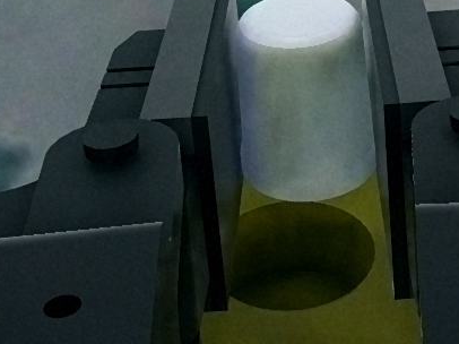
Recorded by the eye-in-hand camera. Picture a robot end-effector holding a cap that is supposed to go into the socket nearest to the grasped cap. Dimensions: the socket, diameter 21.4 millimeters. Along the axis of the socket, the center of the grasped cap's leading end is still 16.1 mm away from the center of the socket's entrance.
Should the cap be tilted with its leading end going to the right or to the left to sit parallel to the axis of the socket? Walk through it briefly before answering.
Leading end at (310, 161)
20 mm back along its center line: (297, 14)
If it were straight, that would be at (303, 15)
The difference has a component of 5.5 px to the left
At about 8.72 px/mm, that's 5.5 / 8.72 = 0.6 mm
Its tail end leans asin(0.6 / 20) = 2° that way, so its leading end points to the right
Answer: Left
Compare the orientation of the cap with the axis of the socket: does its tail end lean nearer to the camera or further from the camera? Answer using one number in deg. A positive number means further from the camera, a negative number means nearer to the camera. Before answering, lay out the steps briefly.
If it were straight, the cap would be seen about 55° from end-on
It's seen about 56° from end-on
Its tail end leans 56 - 55 = 1° further from the camera, so its leading end points nearer to the camera
Answer: +1
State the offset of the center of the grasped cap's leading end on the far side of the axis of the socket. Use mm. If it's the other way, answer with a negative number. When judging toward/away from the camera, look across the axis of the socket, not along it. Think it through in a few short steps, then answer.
Leading end at (310, 161), socket at (291, 252)
Gap along the axis ≈ 16.1 mm
Pushed straight in, it lands at (315, 267)
Its miss has a component of 16.4 px nearer to the camera
Scale that way ≈ 5.18 px/mm
Offset = 16.4 / 5.18 = 3.2 mm
Answer: -3.2
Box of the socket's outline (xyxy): [208, 201, 374, 310]
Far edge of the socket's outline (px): (289, 201)
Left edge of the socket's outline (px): (208, 258)
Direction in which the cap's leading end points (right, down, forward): [0.06, 0.92, 0.39]
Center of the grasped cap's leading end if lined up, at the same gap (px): (285, 147)
